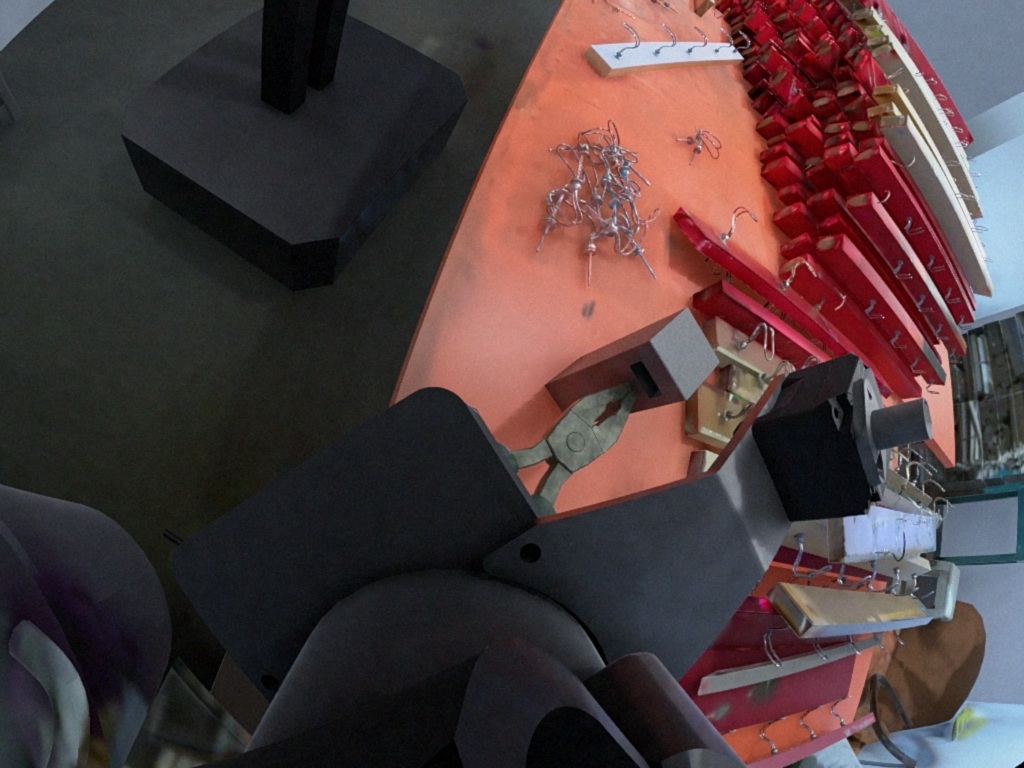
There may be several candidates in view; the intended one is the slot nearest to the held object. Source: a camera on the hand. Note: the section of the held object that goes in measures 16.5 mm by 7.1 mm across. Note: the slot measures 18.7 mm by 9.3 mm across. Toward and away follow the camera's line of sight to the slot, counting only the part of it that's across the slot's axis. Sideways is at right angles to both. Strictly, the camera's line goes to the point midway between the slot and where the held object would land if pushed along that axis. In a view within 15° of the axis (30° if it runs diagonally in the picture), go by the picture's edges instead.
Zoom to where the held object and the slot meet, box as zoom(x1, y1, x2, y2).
zoom(540, 320, 700, 480)
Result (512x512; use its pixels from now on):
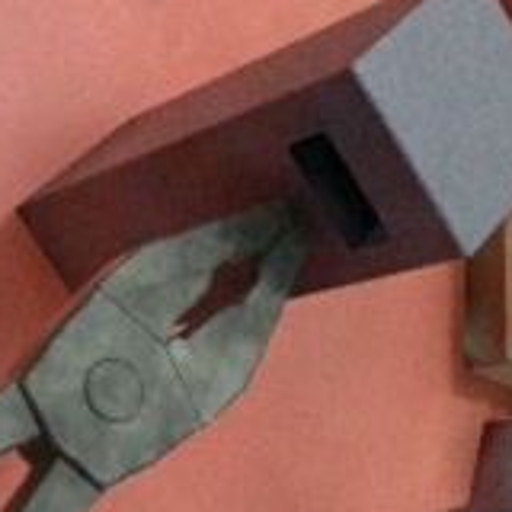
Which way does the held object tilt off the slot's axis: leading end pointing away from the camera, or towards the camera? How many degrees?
1° away
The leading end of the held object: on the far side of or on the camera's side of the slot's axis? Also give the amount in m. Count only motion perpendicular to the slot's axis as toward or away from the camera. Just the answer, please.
0.0124 m to the far side
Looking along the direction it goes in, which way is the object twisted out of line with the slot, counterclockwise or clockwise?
It's twisted 8° counterclockwise out of line.
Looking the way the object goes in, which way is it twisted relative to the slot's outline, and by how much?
Counterclockwise, 8°
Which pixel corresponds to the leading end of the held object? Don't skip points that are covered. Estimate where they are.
(289, 223)
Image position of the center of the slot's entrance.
(338, 192)
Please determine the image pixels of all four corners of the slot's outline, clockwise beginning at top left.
(284, 145), (325, 130), (393, 240), (350, 252)
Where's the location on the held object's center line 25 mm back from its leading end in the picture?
(185, 318)
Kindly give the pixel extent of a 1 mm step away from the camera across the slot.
4.5
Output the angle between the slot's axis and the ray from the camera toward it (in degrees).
50
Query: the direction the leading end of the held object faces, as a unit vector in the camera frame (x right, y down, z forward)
[0.72, -0.52, 0.45]
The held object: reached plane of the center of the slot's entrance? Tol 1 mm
Yes
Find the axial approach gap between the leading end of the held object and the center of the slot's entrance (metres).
0.0007
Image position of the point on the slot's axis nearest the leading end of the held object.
(336, 195)
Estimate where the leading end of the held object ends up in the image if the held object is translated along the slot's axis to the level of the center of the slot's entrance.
(292, 221)
